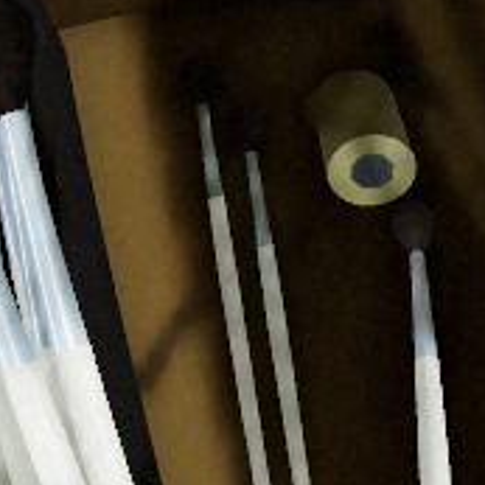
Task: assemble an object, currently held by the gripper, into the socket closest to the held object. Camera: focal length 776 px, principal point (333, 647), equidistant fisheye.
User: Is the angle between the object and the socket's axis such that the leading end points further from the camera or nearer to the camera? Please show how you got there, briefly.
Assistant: If it were straight, the object would be seen about 37° from end-on
It's seen about 45° from end-on
Its tail end leans 45 - 37 = 8° further from the camera, so its leading end points nearer to the camera
Answer: Nearer
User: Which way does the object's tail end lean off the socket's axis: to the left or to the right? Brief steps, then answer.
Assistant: Leading end at (412, 207)
50 mm back along its center line: (424, 337)
If it were straight, that would be at (444, 317)
The difference has a component of 24.5 px to the left
At about 3.82 px/mm, that's 24.5 / 3.82 = 6.4 mm
Its tail end leans asin(6.4 / 50) = 7° that way, so its leading end points to the right
Answer: Left
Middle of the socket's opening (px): (372, 171)
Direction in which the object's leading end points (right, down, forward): [-0.01, -0.97, 0.22]
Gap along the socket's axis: 23.8 mm
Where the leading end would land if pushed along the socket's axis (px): (399, 166)
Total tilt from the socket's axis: 11 deg
